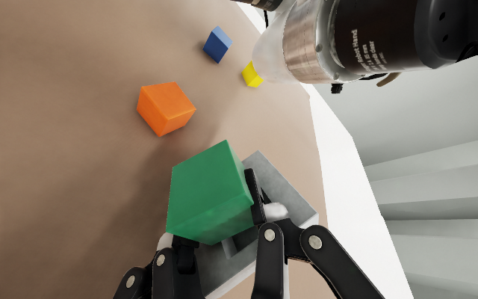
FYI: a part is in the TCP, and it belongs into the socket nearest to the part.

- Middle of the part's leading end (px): (231, 203)
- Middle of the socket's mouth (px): (241, 209)
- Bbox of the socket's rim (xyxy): [208, 172, 284, 260]
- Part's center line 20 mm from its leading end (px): (221, 194)
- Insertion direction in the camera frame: [0.39, 0.61, 0.69]
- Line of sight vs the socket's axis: 28 degrees
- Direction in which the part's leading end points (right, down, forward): [0.38, 0.62, 0.68]
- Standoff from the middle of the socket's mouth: 2 mm
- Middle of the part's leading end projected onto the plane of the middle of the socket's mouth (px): (232, 204)
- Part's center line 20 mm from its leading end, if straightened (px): (220, 195)
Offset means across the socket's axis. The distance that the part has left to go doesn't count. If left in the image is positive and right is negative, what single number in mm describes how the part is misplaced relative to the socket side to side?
+8 mm
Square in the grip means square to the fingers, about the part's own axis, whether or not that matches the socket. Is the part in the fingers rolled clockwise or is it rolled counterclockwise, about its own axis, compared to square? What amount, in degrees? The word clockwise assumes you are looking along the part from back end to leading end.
9 degrees counterclockwise
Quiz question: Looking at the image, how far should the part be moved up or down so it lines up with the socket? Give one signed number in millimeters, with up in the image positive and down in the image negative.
-5 mm
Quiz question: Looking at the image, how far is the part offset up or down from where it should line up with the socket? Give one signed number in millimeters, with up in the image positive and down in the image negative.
+5 mm
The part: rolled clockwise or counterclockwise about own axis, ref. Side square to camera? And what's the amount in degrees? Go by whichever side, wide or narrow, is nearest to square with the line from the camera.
31 degrees clockwise
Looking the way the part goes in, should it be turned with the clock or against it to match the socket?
Against it
